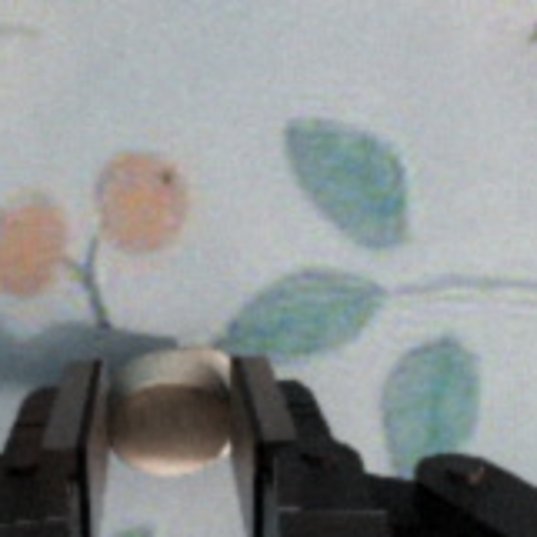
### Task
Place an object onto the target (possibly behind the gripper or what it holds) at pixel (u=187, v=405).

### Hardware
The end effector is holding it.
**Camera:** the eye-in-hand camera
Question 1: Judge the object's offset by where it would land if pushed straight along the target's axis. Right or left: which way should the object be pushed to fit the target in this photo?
It should be pushed to the right.

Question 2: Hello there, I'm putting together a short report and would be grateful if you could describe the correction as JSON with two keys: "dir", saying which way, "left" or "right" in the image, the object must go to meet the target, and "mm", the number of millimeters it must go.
{"dir": "right", "mm": 1.6}

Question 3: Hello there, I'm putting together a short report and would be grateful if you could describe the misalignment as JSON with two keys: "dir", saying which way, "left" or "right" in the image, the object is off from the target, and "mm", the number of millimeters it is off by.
{"dir": "left", "mm": 1.6}

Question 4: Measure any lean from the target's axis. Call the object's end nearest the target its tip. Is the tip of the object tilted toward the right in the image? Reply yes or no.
no

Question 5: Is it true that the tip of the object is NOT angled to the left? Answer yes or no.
no

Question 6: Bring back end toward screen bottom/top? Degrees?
Toward screen top, 39°

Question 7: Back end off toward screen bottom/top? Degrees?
Toward screen bottom, 39°

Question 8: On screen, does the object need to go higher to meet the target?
No
